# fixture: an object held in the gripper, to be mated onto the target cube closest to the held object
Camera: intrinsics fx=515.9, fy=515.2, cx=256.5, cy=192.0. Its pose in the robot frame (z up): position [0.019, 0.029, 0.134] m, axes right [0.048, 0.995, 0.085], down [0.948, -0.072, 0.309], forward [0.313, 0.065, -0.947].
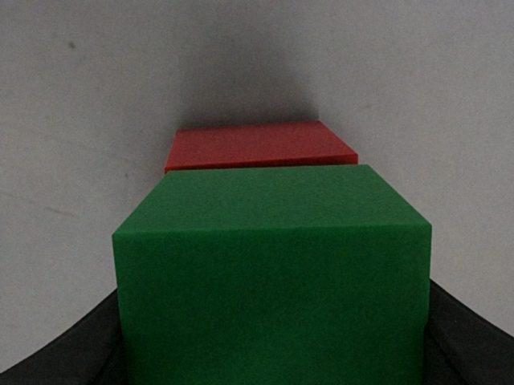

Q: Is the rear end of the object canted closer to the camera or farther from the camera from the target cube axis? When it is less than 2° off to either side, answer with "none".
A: Closer
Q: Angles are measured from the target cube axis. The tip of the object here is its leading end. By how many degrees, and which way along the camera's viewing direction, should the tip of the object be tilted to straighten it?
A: 5° toward the camera
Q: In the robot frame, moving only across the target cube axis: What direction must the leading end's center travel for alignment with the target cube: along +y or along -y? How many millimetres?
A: 0.5 mm -y
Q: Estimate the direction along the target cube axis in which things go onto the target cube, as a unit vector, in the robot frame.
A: [0.00, 0.00, -1.00]
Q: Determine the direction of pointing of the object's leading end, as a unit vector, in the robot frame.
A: [0.08, 0.09, -0.99]
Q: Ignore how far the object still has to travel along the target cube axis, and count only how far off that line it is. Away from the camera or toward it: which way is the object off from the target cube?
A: away
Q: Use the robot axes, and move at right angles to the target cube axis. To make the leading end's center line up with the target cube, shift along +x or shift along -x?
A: -x
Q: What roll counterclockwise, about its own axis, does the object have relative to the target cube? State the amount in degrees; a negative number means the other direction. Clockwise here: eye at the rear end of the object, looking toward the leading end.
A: -1
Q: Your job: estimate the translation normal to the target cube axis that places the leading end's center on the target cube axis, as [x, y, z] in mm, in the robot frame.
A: [-0.6, -0.5, 0.0]
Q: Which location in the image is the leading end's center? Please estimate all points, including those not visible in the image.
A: [271, 261]
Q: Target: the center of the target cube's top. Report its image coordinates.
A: [266, 250]
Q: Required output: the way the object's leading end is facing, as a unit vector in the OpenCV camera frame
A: [0.01, -0.24, 0.97]
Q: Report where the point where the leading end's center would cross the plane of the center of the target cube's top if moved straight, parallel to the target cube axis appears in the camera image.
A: [268, 252]
